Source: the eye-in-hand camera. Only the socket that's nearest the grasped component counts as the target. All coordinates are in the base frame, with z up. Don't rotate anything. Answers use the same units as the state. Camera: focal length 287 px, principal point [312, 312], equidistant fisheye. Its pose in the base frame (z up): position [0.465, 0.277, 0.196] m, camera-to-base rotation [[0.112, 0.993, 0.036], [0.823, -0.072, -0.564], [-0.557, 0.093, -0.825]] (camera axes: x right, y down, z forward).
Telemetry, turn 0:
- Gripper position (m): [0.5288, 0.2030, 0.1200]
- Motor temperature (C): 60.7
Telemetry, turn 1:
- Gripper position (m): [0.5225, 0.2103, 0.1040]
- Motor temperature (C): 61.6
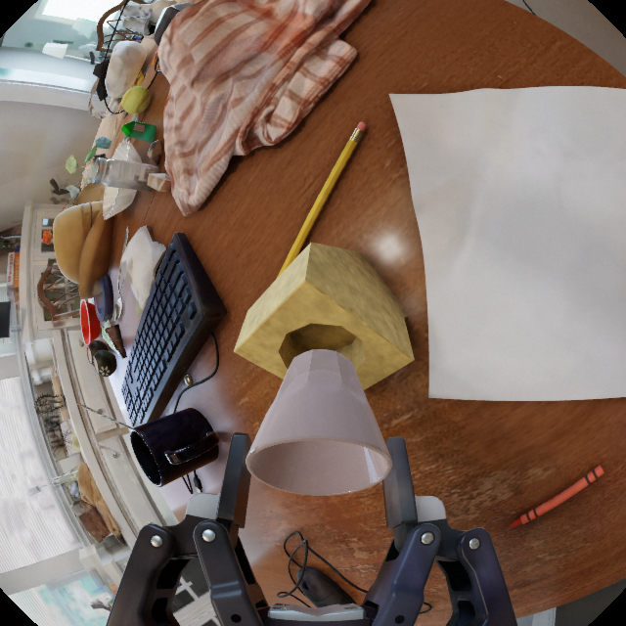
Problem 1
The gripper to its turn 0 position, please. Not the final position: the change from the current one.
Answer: [0.0063, -0.0073, 0.0160]

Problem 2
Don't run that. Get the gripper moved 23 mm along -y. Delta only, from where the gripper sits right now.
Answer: [0.0000, -0.0230, 0.0000]

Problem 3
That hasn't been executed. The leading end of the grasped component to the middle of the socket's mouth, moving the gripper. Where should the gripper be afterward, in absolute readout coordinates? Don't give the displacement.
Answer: [0.5146, 0.2076, 0.0974]
